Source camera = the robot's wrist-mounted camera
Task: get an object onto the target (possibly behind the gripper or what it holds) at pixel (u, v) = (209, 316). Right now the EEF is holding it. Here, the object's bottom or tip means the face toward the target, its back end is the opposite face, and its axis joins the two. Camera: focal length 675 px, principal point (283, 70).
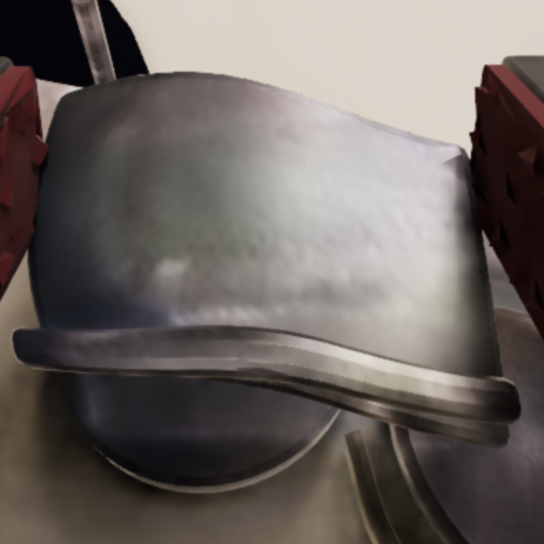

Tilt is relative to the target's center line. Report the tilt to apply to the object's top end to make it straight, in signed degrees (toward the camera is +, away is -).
-16°
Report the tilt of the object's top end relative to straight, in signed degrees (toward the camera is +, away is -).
+16°
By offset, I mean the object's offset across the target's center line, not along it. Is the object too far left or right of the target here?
right
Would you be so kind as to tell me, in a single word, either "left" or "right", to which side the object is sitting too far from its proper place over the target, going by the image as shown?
right
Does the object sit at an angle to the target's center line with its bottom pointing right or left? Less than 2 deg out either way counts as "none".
none
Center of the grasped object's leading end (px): (269, 230)
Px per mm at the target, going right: 7.5
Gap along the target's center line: 26.1 mm
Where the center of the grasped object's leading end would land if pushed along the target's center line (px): (268, 316)
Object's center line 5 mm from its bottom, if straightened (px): (269, 208)
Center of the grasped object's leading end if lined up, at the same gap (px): (193, 230)
